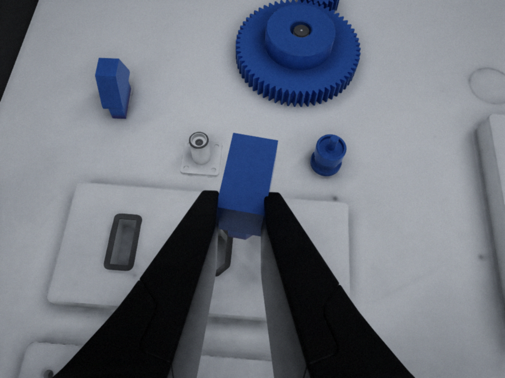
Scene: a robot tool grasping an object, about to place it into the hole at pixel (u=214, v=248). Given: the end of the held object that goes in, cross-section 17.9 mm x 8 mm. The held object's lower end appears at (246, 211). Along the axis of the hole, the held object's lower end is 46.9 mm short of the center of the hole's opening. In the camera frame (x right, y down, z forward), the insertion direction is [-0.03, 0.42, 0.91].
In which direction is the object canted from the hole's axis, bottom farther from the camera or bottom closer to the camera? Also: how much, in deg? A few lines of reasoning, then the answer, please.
Bottom at (246, 211)
20 mm back along its center line: (247, 184)
If it were straight, that would be at (247, 183)
The difference has a component of 1.3 px closer to the camera
At about 3.42 px/mm, that's 1.3 / 3.42 = 0.4 mm
Its rear end leans asin(0.4 / 20) = 1° that way, so its bottom points farther from the camera
Final answer: farther, 1°
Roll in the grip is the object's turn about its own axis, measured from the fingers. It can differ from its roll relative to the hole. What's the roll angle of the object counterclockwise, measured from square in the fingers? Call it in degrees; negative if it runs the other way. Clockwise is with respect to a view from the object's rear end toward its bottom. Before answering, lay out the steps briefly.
Across its bottom, its midline runs from (234, 209) to (259, 213)
Square in the fingers, that would run from (233, 211) to (259, 211)
So it's rolled about 10° clockwise
Final answer: -10
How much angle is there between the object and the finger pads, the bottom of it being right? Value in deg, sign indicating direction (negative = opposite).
1
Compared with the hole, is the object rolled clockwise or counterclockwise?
clockwise
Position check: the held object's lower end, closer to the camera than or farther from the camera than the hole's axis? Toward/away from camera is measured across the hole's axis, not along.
closer
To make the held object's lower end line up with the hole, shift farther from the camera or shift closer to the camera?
farther
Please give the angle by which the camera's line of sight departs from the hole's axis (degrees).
18°
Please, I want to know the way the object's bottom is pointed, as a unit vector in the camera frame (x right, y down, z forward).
[-0.03, 0.40, 0.92]
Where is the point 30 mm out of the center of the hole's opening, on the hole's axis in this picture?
(209, 221)
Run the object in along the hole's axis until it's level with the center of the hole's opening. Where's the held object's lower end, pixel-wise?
(245, 255)
